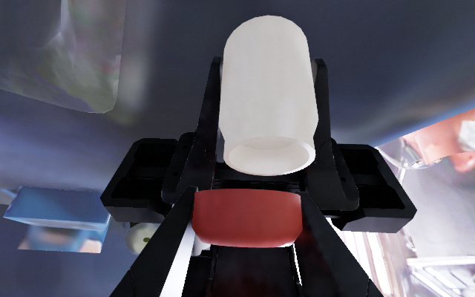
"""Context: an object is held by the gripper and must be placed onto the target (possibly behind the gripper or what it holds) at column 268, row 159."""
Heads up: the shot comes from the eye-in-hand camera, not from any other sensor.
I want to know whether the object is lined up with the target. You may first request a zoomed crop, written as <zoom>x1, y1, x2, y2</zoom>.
<zoom>170, 57, 410, 297</zoom>
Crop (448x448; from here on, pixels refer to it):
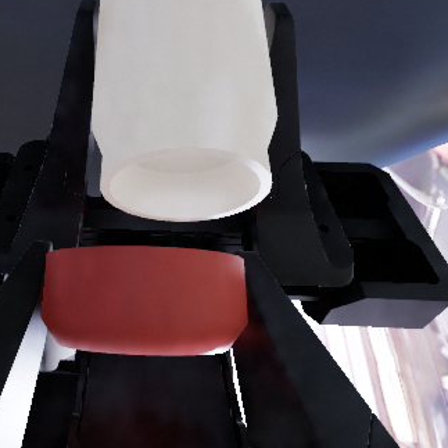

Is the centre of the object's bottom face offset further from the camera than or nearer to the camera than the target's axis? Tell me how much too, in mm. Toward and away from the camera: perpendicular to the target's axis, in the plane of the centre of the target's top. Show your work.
Leading end at (143, 259), target at (183, 191)
Gap along the axis ≈ 10.9 mm
Pushed straight on, it lands at (144, 212)
Its miss has a component of 21.5 px further from the camera
Scale that way ≈ 1.84 px/mm
Offset = 21.5 / 1.84 = 11.7 mm
Answer: further, 11.7 mm

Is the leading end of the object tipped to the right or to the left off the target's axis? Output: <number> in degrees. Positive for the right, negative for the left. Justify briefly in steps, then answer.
Leading end at (143, 259)
10 mm back along its center line: (142, 308)
If it were straight, that would be at (142, 307)
The difference has a component of 0.1 px to the left
At about 4.82 px/mm, that's 0.1 / 4.82 = 0.0 mm
Its rear end leans asin(0.0 / 10) = 0° that way
Answer: 0

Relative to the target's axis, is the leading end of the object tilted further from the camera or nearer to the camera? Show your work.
If it were straight, the object would be seen about 75° from end-on
It's seen about 84° from end-on
Its rear end leans 84 - 75 = 9° further from the camera, so its leading end points nearer to the camera
Answer: nearer

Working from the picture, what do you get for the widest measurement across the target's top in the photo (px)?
172 px

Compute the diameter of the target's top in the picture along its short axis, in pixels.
73 px

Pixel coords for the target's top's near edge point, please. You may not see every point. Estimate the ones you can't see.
(188, 147)

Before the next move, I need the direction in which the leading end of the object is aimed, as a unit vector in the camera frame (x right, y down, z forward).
[0.03, -0.94, 0.33]

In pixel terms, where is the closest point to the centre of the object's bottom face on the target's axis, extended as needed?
(184, 244)
